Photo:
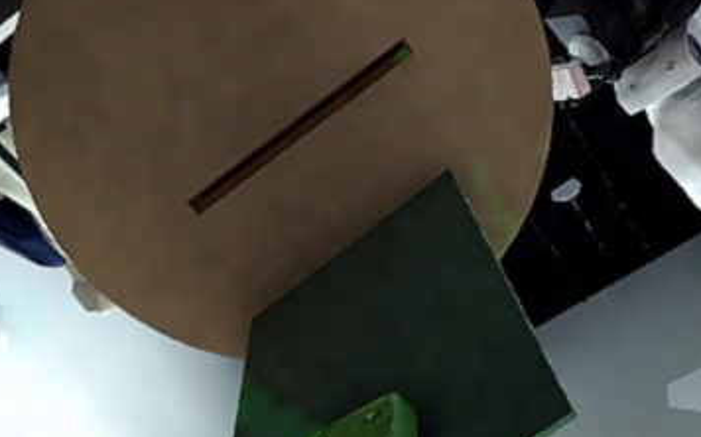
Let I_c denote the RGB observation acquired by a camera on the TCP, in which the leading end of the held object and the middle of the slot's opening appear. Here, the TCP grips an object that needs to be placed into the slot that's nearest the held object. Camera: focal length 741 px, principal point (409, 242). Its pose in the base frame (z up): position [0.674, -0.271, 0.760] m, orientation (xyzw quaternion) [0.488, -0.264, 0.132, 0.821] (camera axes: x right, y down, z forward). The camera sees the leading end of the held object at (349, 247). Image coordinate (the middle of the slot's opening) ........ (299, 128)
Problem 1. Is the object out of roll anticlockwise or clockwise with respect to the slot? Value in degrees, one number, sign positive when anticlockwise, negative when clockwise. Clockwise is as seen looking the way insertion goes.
3
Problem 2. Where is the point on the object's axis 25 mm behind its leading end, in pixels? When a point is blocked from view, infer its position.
(352, 284)
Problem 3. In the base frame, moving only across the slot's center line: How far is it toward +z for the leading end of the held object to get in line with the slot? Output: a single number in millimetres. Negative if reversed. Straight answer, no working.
-36.8
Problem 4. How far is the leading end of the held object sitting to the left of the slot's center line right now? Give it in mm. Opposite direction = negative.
-4.7
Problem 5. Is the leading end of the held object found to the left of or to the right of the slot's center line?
Right
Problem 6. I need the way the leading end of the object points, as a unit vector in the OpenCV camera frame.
[-0.11, -0.41, 0.91]
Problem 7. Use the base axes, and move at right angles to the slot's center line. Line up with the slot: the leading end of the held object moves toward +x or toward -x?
+x
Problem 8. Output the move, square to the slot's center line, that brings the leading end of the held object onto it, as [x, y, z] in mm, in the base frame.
[9.5, -2.7, -36.8]
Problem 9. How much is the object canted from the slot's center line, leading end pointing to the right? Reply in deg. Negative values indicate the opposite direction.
5
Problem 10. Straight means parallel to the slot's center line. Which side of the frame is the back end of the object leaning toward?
Left
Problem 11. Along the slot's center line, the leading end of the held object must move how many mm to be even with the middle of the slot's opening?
Unclear when looking along the axis: probably 8 to 33 mm. A side view would settle it.
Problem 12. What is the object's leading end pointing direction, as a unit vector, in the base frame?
[-0.18, -0.98, -0.02]
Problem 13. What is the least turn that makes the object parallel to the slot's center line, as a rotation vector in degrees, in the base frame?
[-1, 0, -6]
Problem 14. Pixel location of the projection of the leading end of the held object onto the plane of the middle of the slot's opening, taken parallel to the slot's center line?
(345, 234)
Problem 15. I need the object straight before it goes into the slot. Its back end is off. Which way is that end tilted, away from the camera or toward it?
Away from the camera.
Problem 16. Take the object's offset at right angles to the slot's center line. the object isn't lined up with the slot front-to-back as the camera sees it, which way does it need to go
forward, toward the camera
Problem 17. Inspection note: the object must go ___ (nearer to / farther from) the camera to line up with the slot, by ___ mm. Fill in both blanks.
Nearer to, 37.9 mm
